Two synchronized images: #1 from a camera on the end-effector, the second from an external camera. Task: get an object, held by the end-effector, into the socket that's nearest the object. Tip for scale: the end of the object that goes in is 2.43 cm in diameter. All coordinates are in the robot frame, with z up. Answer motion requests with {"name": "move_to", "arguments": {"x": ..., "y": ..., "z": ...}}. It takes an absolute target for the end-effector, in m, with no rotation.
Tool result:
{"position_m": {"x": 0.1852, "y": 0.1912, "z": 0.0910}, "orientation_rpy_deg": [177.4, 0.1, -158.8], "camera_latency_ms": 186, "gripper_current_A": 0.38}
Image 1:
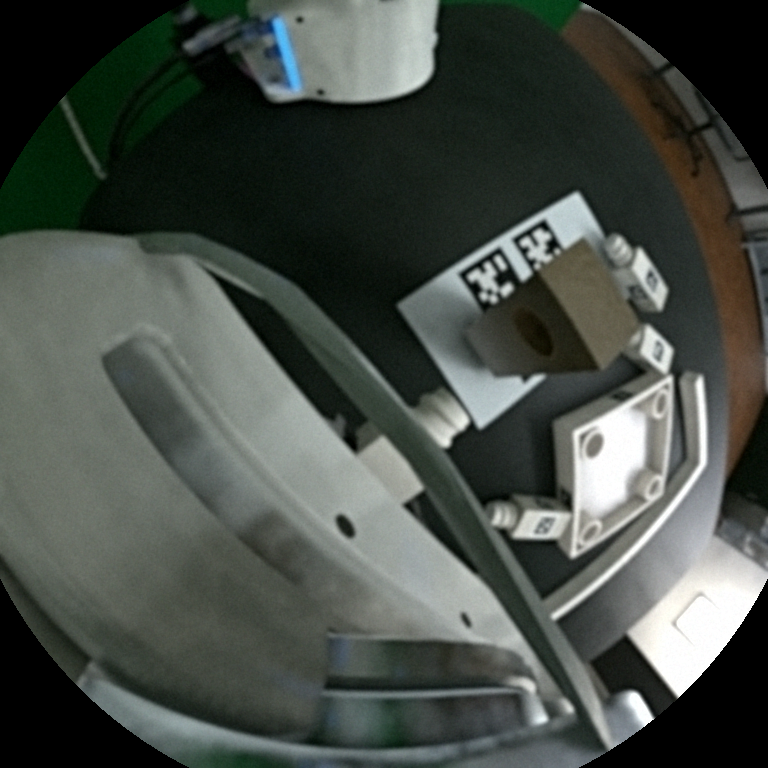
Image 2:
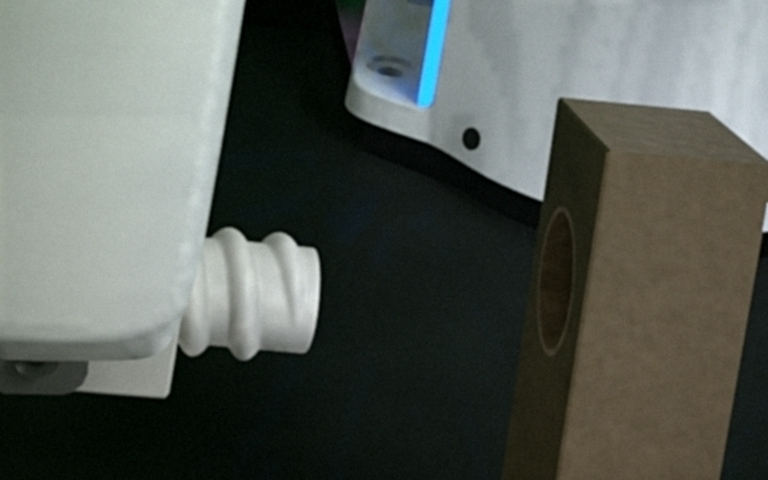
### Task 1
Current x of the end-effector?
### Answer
0.1852 m

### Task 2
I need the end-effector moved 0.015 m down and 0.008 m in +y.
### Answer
{"name": "move_to", "arguments": {"x": 0.1852, "y": 0.1992, "z": 0.0760}}
